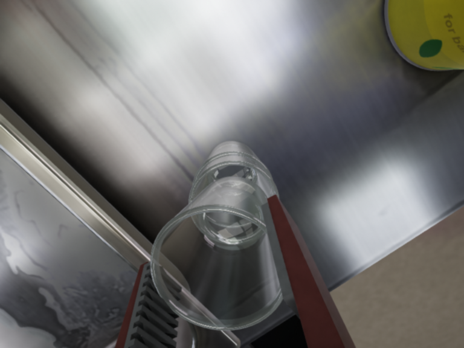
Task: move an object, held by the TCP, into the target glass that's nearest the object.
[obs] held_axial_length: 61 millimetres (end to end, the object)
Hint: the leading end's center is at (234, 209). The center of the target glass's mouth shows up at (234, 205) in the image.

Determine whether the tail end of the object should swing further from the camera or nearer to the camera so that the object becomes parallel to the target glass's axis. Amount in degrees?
Further, 3°

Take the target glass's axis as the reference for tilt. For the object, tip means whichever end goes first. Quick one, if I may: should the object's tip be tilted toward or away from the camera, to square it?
Toward

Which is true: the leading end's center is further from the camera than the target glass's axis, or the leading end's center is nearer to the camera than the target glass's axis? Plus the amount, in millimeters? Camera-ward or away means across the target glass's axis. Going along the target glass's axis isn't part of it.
Further, 0.7 mm

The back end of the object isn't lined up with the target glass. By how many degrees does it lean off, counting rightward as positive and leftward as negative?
-7°

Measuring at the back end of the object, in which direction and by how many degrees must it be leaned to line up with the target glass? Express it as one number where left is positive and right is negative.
-7°

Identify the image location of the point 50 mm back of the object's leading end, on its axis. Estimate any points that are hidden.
(221, 259)

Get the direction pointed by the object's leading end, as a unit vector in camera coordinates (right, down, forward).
[0.11, -0.28, 0.95]

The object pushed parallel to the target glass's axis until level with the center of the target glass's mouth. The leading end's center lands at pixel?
(234, 206)

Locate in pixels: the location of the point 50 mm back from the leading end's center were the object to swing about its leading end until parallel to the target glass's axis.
(237, 264)
